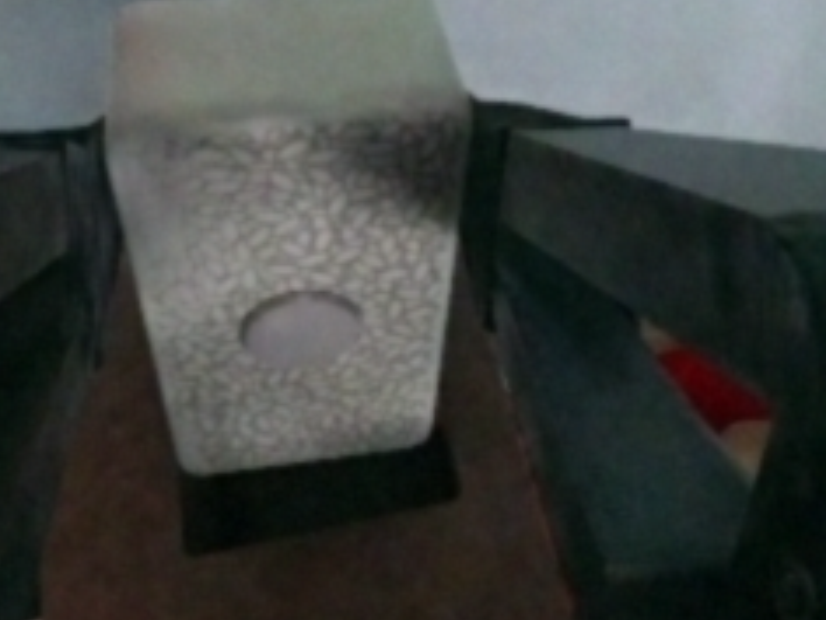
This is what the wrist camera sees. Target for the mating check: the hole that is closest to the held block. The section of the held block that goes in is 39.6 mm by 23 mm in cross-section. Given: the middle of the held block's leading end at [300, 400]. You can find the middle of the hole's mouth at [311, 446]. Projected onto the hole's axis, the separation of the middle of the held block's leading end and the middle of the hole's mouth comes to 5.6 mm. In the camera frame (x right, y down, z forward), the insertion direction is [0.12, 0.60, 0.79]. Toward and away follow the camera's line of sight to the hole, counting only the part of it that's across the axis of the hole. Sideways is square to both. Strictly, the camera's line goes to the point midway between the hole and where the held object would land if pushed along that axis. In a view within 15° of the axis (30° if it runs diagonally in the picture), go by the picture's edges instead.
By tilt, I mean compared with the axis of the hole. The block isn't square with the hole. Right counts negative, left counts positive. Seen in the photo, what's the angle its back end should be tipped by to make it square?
8°
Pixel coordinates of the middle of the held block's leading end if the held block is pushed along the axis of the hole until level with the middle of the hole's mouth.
[306, 416]
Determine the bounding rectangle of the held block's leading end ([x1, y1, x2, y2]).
[184, 330, 425, 480]
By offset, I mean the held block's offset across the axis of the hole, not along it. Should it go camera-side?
Yes.
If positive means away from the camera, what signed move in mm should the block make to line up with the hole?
-5.5 mm
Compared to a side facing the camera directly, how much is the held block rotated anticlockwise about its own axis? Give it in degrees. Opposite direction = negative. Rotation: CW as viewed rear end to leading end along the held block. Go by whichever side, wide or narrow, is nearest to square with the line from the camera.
+1
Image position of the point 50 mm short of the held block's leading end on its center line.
[280, 188]
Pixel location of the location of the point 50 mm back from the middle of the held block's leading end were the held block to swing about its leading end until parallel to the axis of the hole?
[228, 216]
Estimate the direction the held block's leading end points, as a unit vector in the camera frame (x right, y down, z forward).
[0.00, 0.67, 0.74]
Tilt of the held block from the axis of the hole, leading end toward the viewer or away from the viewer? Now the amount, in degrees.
toward, 2°
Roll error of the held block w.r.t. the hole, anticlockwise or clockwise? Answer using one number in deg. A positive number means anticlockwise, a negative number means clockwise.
-1
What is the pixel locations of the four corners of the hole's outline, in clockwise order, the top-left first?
[174, 400], [426, 344], [463, 497], [183, 559]
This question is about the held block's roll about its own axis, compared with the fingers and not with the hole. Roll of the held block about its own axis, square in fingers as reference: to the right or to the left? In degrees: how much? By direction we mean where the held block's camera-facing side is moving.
right, 5°
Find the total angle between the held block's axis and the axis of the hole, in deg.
9°
